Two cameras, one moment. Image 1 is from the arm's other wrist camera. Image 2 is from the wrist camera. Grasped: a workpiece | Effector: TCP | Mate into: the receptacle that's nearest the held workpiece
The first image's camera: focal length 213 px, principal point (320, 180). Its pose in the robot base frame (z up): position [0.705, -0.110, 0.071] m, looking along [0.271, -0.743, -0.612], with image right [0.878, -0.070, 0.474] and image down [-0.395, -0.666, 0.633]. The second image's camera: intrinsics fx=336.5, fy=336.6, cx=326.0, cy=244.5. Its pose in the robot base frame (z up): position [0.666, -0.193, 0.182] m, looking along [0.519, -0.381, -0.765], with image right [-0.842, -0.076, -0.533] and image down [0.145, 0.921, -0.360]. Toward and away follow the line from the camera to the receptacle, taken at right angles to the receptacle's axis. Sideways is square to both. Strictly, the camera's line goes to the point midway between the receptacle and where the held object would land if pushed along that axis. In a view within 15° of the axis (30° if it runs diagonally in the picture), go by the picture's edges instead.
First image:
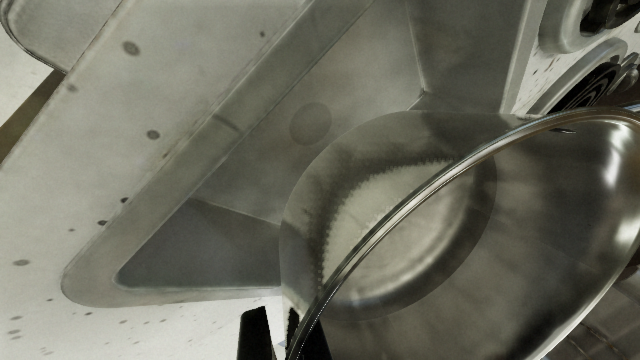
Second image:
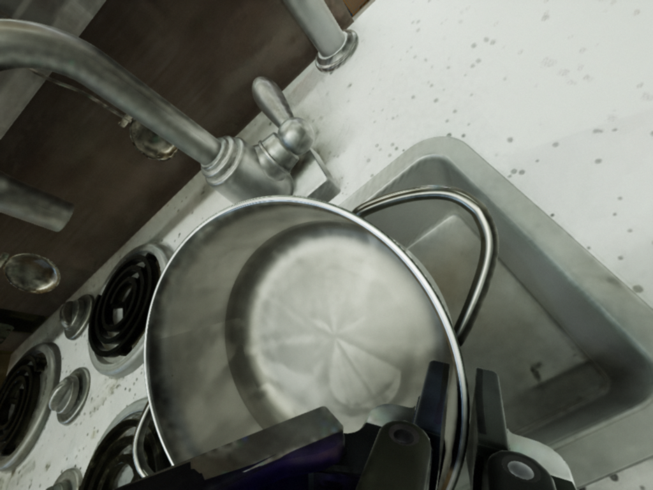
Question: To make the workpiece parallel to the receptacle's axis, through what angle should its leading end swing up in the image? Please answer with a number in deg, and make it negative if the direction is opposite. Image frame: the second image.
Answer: -20
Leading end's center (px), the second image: (335, 335)
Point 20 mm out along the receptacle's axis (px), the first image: (386, 202)
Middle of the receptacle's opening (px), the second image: (348, 349)
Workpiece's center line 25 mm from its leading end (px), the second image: (315, 349)
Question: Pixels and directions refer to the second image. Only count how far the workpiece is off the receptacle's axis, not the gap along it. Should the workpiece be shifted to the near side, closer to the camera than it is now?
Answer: No
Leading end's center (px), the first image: (382, 218)
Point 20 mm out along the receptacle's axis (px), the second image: (330, 345)
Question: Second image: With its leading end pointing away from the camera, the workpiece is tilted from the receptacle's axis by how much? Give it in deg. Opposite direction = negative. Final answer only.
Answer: 14
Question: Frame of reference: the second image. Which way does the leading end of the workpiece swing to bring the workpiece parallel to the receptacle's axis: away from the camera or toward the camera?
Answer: Toward
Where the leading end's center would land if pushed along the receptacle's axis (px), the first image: (355, 188)
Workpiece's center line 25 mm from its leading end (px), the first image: (412, 248)
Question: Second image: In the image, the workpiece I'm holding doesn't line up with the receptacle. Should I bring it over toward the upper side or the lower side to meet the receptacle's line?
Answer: lower
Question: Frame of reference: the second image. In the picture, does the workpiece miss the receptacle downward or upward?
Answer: It misses upward in the picture.
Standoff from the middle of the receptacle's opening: 26.2 mm
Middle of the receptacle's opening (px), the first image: (365, 180)
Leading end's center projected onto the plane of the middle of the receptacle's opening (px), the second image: (358, 342)
